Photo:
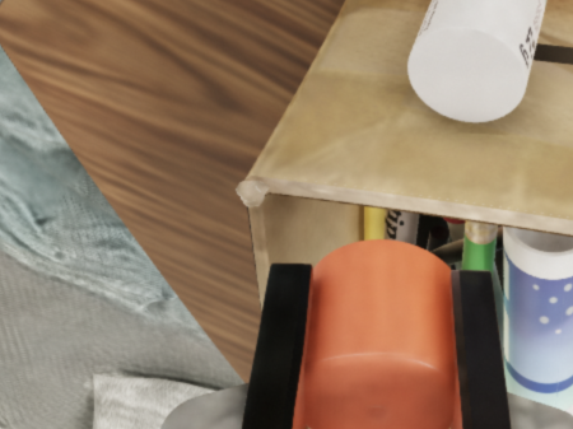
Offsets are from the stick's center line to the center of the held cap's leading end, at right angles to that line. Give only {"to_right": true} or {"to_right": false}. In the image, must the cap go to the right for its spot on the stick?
{"to_right": true}
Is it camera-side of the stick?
No.
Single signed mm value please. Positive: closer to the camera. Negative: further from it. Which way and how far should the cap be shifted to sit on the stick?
7
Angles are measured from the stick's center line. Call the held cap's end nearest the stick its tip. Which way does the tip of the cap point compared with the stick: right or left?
Left
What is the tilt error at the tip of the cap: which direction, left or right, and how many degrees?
Left, 11.0°
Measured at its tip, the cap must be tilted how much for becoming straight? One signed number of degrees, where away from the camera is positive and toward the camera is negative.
-8.4°
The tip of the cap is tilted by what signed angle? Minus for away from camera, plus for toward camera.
-8.4°
